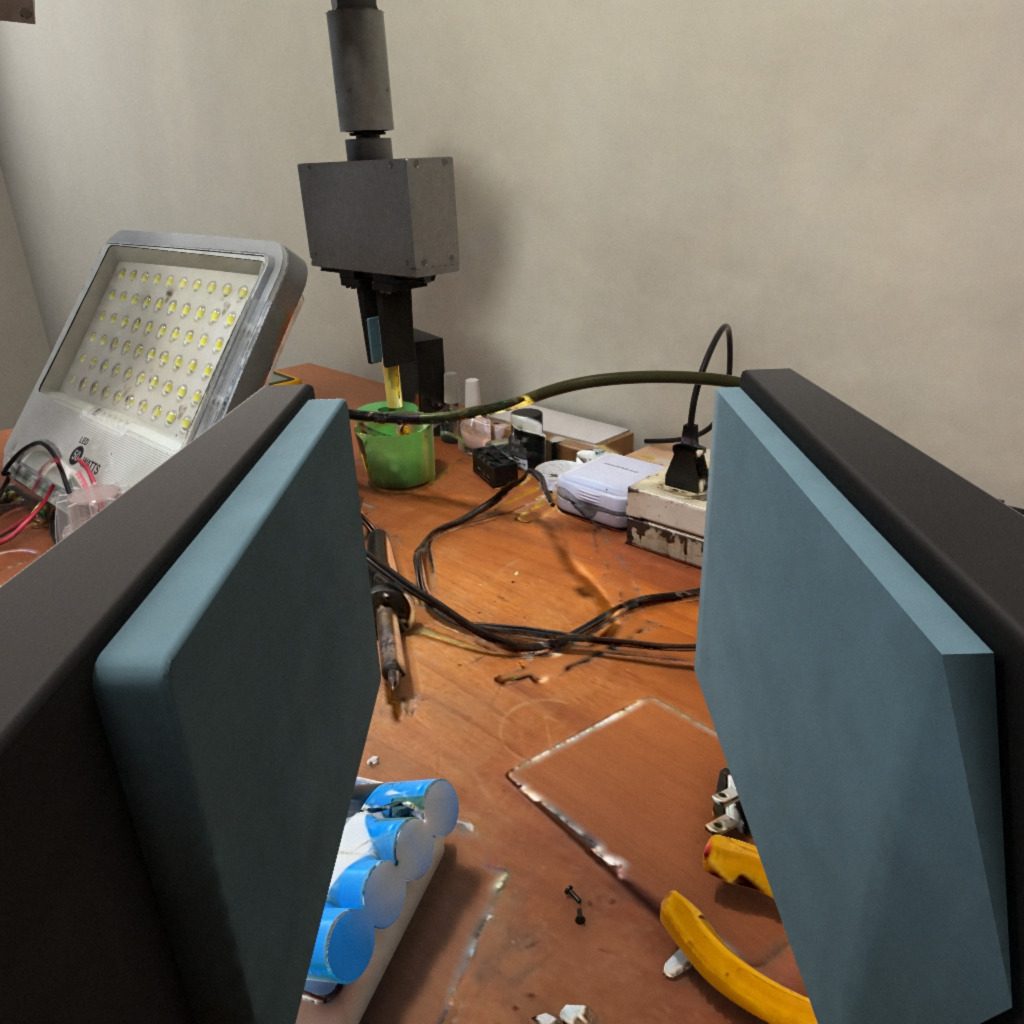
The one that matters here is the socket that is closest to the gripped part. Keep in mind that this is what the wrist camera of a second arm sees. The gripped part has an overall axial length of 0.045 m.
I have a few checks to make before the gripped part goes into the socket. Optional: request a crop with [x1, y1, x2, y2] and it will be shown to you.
[350, 340, 450, 440]
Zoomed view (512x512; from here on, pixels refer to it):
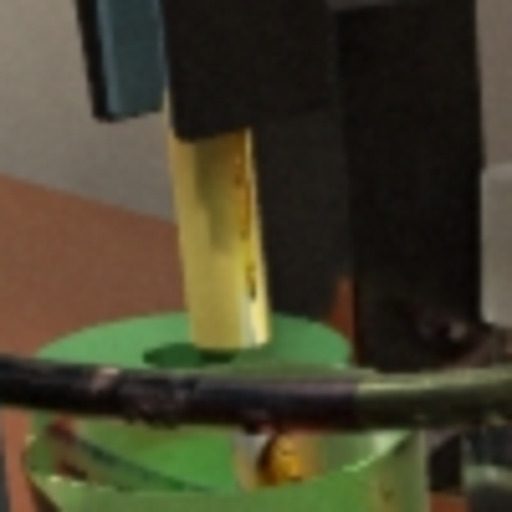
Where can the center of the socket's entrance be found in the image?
[188, 356]
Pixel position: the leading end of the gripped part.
[230, 340]
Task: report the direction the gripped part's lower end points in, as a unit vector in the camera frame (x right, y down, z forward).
[0.04, 0.91, 0.41]
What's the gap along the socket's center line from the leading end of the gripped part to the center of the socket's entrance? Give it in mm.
1.3 mm
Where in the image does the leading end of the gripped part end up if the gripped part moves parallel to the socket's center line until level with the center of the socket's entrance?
[230, 347]
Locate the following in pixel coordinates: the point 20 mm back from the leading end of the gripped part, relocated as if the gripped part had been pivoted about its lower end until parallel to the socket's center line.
[220, 228]
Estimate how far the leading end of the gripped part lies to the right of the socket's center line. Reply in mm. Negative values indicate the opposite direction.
7.4
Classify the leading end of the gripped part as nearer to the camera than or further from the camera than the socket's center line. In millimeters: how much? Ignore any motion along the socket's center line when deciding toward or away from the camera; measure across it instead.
Hard to tell from this view: probably between 2.0 mm nearer and 12.0 mm further. I'd look again from closer, or from another side.
